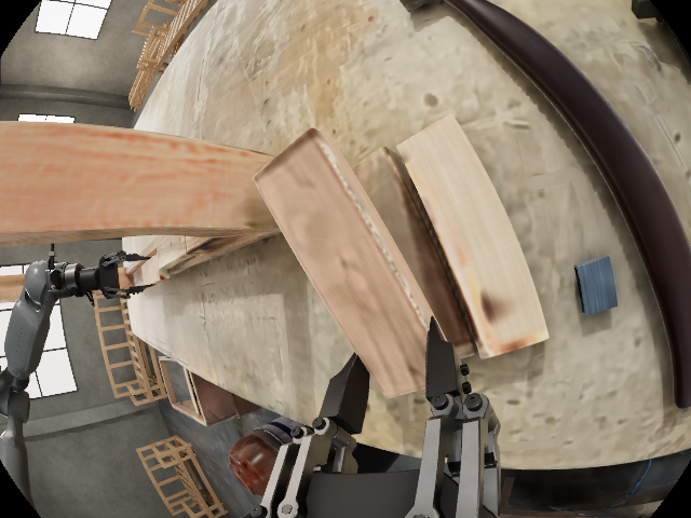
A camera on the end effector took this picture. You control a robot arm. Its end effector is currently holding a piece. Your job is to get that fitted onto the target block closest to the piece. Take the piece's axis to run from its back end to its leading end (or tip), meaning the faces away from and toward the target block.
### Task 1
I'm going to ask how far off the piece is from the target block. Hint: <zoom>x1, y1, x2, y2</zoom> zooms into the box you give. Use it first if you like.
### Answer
<zoom>140, 120, 530, 510</zoom>
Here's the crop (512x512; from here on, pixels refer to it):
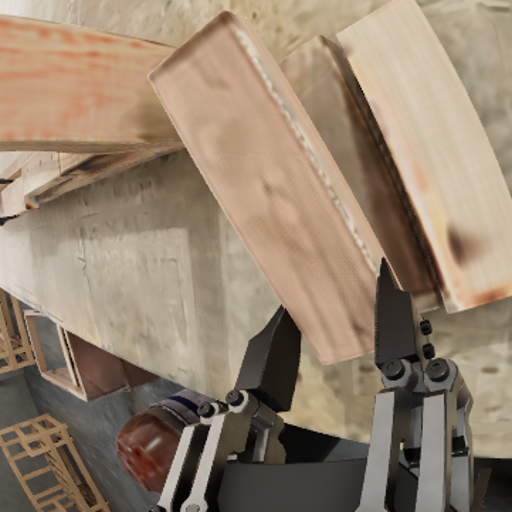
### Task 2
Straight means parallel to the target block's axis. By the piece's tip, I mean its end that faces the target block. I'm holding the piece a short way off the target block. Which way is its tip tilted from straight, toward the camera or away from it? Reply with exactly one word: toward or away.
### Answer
away
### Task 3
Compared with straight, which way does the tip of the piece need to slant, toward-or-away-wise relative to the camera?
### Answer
Toward the camera
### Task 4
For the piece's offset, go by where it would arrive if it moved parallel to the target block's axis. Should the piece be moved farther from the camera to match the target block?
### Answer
No
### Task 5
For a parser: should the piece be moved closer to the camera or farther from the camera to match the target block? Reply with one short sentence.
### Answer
It should be moved closer to the camera.
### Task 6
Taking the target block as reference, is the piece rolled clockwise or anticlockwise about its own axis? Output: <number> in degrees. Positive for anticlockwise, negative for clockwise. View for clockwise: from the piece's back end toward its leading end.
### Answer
1
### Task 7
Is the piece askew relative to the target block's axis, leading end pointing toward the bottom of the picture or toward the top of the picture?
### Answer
up
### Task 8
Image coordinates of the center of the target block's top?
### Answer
(340, 181)
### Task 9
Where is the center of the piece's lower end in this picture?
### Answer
(295, 192)
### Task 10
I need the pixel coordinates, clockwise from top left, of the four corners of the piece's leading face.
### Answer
(174, 75), (248, 17), (414, 310), (331, 337)
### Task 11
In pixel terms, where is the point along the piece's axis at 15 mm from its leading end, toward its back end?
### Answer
(285, 203)
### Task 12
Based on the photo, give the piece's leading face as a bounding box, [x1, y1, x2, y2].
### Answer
[174, 17, 414, 337]
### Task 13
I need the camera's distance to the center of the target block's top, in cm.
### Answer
18.9 cm
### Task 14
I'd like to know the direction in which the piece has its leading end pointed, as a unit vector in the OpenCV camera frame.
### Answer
[0.34, -0.26, 0.90]
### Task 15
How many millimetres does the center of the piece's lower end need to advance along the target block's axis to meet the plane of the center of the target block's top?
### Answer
34.7 mm
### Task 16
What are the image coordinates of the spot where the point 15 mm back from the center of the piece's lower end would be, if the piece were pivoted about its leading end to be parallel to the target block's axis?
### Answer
(276, 195)
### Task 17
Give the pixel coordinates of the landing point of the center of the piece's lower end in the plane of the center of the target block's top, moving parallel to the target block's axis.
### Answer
(329, 187)
